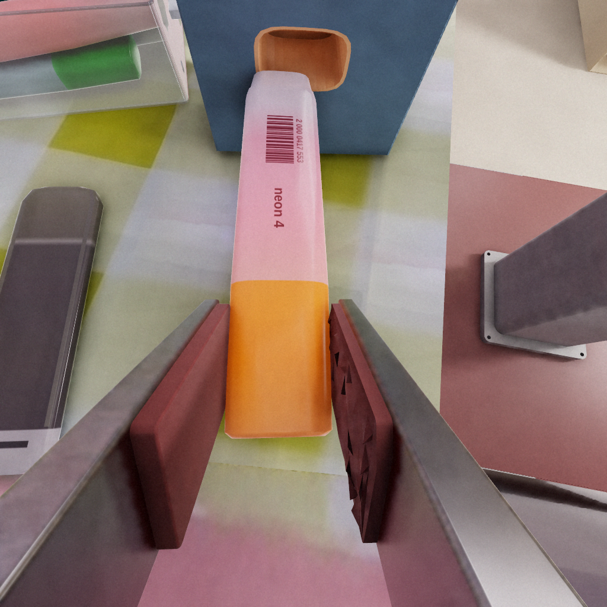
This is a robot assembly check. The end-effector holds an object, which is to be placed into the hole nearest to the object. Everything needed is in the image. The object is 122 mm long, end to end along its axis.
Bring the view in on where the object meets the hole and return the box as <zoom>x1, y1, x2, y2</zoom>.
<zoom>110, 0, 430, 320</zoom>
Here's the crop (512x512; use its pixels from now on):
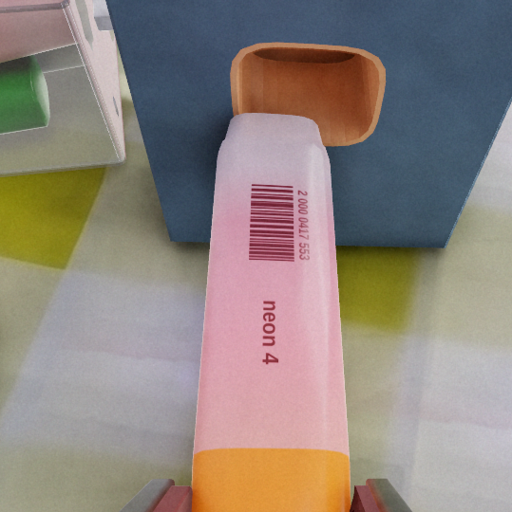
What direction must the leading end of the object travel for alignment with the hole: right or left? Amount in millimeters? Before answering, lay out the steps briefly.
Leading end at (274, 136), hole at (307, 99)
Gap along the axis ≈ 1.5 mm
Pushed straight in, it lands at (274, 132)
Its miss has a component of 34.4 px left
Scale that way ≈ 4.32 px/mm
Offset = 34.4 / 4.32 = 8.0 mm
Answer: 8.0 mm right
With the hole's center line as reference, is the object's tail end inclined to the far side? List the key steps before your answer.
Leading end at (274, 136)
50 mm back along its center line: (273, 301)
If it were straight, that would be at (278, 316)
The difference has a component of 14.3 px to the near side
At about 3.17 px/mm, that's 14.3 / 3.17 = 4.5 mm
Its tail end leans asin(4.5 / 50) = 5° that way, so its leading end points to the far side
Answer: No
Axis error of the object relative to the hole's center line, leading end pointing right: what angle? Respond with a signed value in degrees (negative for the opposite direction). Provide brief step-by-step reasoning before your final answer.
Leading end at (274, 136)
50 mm back along its center line: (273, 301)
If it were straight, that would be at (278, 316)
The difference has a component of 3.4 px left
At about 4.93 px/mm, that's 3.4 / 4.93 = 0.7 mm
Its tail end leans asin(0.7 / 50) = 1° that way, so its leading end points right
Answer: 1
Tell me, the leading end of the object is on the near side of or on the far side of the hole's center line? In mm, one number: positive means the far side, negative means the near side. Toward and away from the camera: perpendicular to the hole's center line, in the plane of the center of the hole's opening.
7.2
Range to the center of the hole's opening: 13.7 cm
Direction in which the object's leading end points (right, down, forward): [-0.02, -0.93, 0.37]
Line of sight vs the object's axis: 32°
